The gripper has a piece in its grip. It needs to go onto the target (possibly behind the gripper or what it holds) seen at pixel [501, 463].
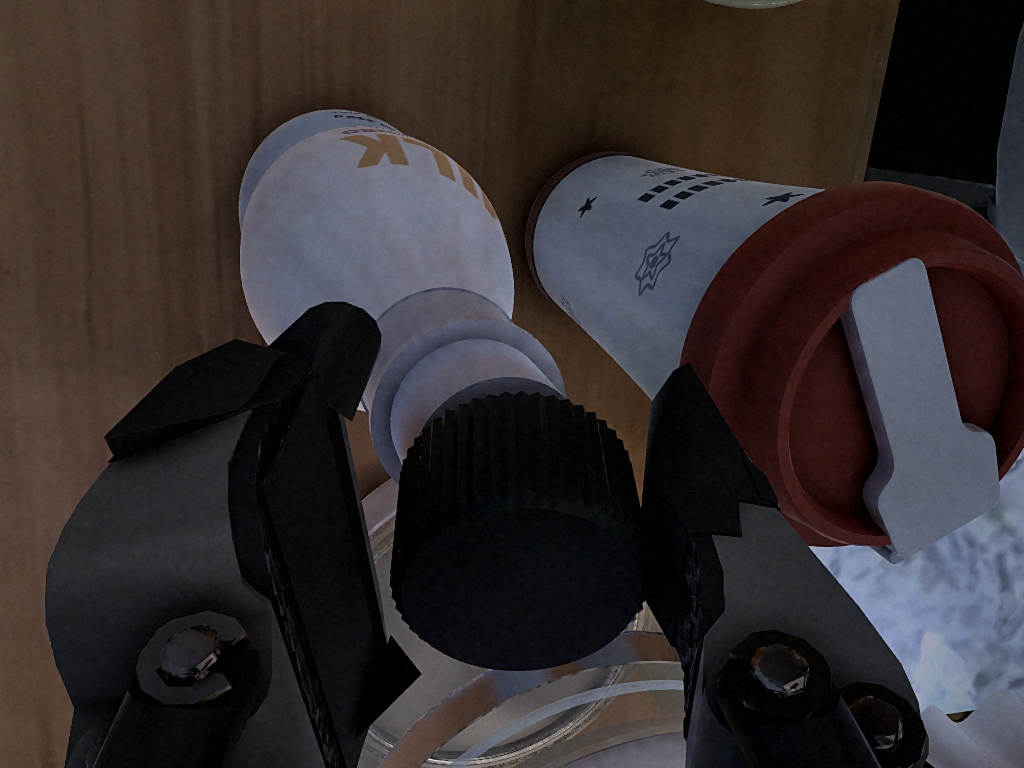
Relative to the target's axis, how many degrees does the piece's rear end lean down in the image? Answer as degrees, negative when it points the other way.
15

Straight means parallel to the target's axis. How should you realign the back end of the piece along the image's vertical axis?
Tilt it up

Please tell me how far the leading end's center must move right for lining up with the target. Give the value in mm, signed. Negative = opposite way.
0

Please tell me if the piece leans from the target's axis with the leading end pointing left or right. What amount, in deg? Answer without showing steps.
14° right

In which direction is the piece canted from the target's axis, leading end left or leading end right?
right
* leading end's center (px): (516, 484)
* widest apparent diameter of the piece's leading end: 232 px
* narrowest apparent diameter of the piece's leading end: 173 px
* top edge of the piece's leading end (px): (517, 390)
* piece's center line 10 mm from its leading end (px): (519, 537)
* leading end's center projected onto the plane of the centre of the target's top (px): (502, 462)
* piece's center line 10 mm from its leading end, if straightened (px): (538, 519)
